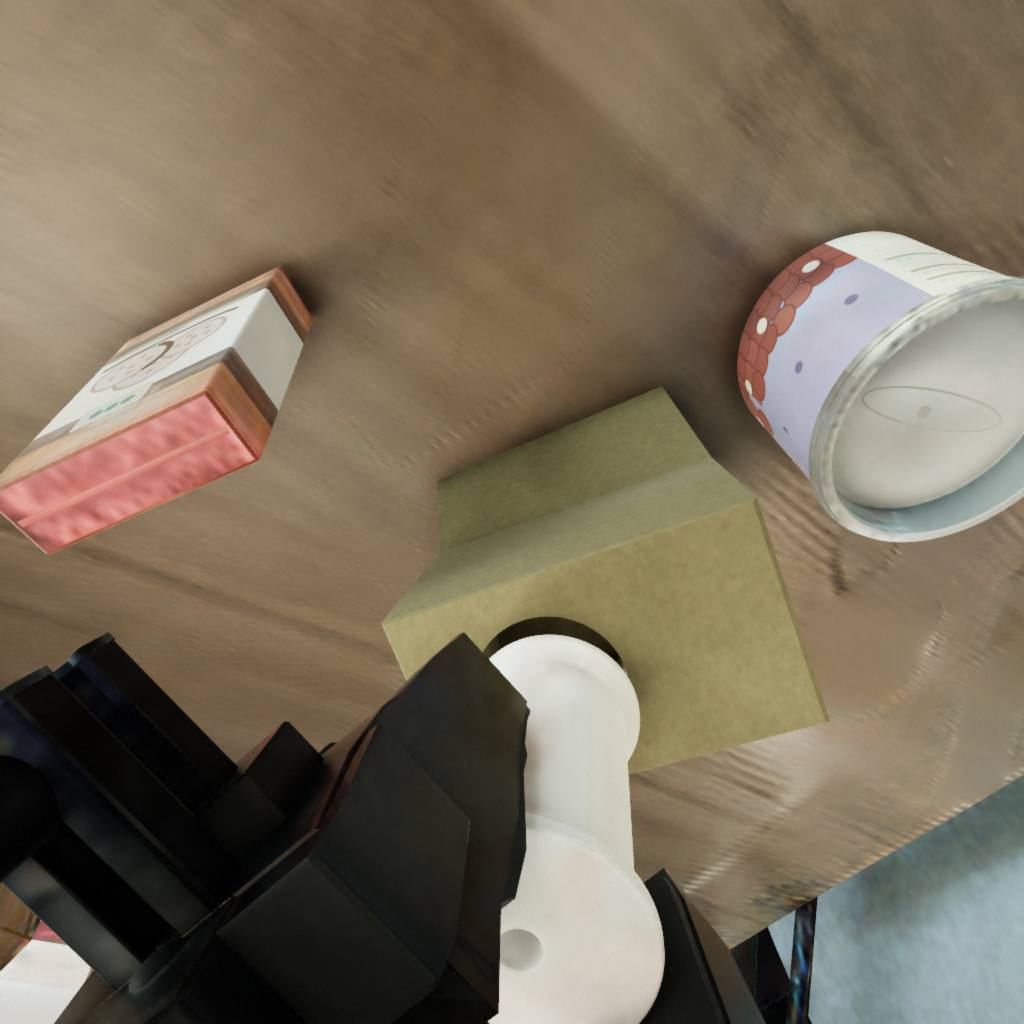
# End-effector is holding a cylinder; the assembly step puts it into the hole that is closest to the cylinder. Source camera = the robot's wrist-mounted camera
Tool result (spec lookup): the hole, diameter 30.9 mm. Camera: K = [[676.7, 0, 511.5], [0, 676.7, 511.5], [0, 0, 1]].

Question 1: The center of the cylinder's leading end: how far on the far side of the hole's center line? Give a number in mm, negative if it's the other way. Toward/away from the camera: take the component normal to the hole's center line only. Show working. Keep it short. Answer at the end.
Leading end at (553, 713), hole at (550, 689)
Gap along the axis ≈ 13.8 mm
Pushed straight in, it lands at (558, 678)
Its miss has a component of 12.8 px closer to the camera
Scale that way ≈ 4.63 px/mm
Offset = 12.8 / 4.63 = 2.8 mm
Answer: -2.8

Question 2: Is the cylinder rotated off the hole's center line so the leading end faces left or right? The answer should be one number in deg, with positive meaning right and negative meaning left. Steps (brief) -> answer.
Leading end at (553, 713)
30 mm back along its center line: (537, 826)
If it were straight, that would be at (537, 826)
The difference has a component of 0.4 px left
At about 7.47 px/mm, that's 0.4 / 7.47 = 0.1 mm
Its tail end leans asin(0.1 / 30) = 0° that way
Answer: 0

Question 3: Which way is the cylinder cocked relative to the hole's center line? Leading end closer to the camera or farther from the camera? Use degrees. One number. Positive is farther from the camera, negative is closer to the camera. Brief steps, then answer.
Leading end at (553, 713)
30 mm back along its center line: (537, 826)
If it were straight, that would be at (537, 826)
The difference has a component of 0.3 px farther from the camera
At about 6.43 px/mm, that's 0.3 / 6.43 = 0.0 mm
Its tail end leans asin(0.0 / 30) = 0° that way
Answer: 0

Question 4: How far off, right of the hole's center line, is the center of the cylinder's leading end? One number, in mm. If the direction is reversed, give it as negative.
1.1

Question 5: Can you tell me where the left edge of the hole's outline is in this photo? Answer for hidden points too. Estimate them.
(474, 676)

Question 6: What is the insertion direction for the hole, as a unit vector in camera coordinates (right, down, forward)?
[0.13, -0.22, 0.97]
